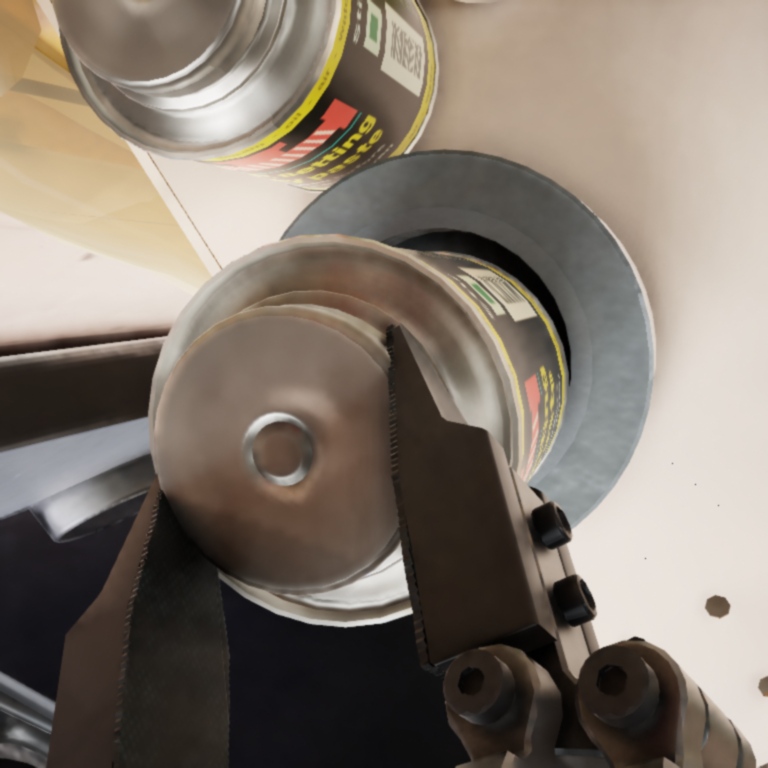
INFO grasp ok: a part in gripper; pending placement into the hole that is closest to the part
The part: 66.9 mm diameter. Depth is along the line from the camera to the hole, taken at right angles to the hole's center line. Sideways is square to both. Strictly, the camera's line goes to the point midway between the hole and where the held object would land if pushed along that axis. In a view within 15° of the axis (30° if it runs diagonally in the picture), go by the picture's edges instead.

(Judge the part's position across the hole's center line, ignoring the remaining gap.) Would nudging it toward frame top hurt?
No
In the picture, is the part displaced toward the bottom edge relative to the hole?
Yes
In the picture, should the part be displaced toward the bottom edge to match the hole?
No
